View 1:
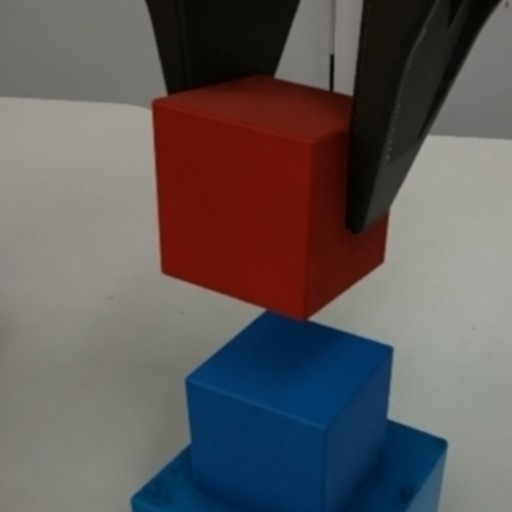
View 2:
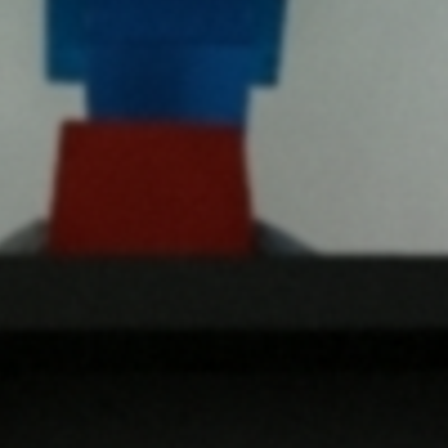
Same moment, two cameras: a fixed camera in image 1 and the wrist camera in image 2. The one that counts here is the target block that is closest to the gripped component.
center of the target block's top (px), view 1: (294, 360)
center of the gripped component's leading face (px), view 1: (278, 268)
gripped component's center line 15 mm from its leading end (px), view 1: (281, 187)
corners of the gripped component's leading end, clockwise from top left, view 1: (159, 274), (257, 225), (385, 263), (304, 324)
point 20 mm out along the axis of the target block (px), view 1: (294, 266)
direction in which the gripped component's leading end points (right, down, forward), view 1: [-0.12, 0.84, 0.52]
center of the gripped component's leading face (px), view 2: (147, 193)
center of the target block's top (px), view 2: (167, 108)
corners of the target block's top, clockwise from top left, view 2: (84, 40), (254, 42), (245, 172), (84, 170)
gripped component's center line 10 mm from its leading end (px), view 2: (147, 246)
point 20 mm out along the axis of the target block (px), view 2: (168, 203)
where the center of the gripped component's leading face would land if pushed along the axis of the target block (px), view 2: (148, 107)
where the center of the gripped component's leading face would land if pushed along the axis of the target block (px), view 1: (279, 354)
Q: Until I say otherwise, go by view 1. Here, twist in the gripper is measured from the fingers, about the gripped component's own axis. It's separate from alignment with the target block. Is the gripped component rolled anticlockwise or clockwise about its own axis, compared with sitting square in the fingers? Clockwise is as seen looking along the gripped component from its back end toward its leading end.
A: clockwise
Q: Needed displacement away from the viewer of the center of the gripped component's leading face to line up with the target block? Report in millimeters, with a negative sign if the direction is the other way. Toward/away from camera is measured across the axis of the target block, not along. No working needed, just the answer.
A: -2
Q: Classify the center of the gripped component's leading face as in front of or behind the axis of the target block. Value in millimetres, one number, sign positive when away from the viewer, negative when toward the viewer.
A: 2
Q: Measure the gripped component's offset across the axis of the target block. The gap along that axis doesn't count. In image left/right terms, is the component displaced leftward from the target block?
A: Yes
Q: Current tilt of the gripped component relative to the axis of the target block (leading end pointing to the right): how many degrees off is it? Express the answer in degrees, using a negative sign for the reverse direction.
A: -2
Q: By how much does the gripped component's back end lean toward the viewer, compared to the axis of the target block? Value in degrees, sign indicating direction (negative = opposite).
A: -3
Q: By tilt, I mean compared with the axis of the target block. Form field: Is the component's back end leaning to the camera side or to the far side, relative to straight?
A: The back end leans 3° to the far side.
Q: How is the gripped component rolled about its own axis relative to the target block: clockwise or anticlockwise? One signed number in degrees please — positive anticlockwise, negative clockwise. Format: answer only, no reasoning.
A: -2
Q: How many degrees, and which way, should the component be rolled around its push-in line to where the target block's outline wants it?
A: 2° counterclockwise.
